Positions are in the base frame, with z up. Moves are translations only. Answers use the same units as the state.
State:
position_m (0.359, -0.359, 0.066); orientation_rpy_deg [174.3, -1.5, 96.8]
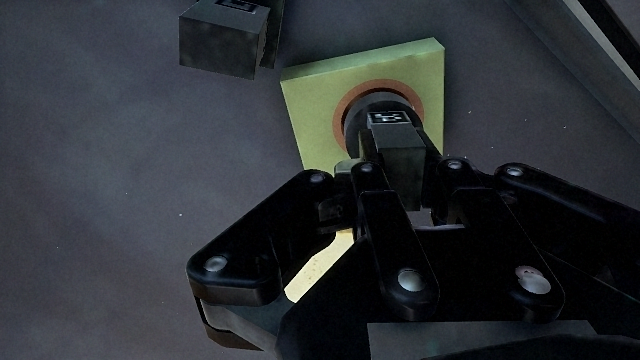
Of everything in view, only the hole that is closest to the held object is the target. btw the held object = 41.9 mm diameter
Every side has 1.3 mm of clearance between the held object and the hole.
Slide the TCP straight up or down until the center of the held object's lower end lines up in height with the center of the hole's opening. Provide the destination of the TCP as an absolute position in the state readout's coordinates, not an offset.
(0.359, -0.359, 0.060)
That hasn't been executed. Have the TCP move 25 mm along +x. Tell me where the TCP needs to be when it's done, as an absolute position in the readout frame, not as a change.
(0.384, -0.359, 0.066)
